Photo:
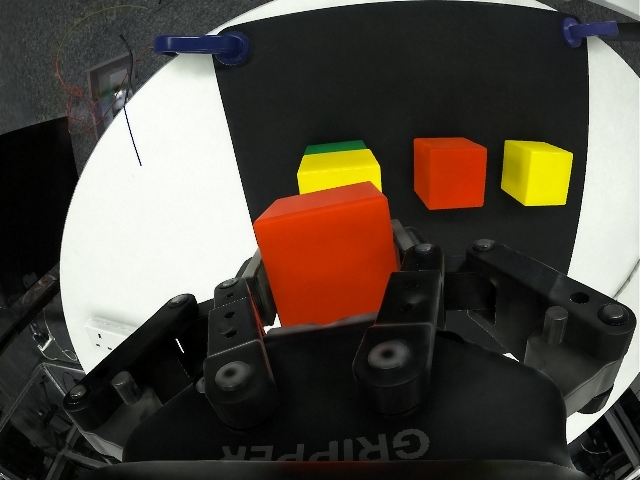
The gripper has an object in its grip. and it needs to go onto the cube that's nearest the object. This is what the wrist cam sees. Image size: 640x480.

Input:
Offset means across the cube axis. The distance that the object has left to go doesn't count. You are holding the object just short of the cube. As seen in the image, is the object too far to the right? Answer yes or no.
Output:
No
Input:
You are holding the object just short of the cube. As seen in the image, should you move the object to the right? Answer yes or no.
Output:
Yes
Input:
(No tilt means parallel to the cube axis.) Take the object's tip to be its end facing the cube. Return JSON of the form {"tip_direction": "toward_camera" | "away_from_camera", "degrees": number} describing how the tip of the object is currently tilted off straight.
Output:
{"tip_direction": "away_from_camera", "degrees": 10}
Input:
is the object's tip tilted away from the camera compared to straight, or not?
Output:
yes
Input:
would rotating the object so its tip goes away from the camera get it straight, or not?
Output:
no
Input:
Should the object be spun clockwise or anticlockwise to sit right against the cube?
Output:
clockwise
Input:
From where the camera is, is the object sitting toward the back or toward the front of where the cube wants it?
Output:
back
